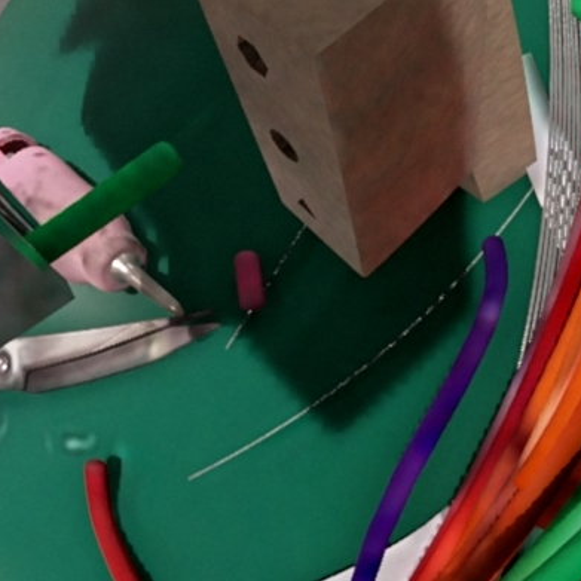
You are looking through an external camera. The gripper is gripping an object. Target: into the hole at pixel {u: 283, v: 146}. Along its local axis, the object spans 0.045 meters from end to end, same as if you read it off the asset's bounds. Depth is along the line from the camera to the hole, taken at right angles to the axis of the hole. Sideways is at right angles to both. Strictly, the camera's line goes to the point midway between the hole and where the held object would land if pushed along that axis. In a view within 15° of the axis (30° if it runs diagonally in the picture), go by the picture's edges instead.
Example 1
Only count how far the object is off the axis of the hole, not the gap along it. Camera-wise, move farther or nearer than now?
Nearer

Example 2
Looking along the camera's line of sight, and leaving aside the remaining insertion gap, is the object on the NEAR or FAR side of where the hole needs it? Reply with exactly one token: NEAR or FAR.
FAR

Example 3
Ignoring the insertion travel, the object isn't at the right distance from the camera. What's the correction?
Bring it closer to the camera.

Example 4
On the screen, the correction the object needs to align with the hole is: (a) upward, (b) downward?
(b) downward

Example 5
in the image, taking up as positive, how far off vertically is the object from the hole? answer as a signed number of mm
+9.6 mm
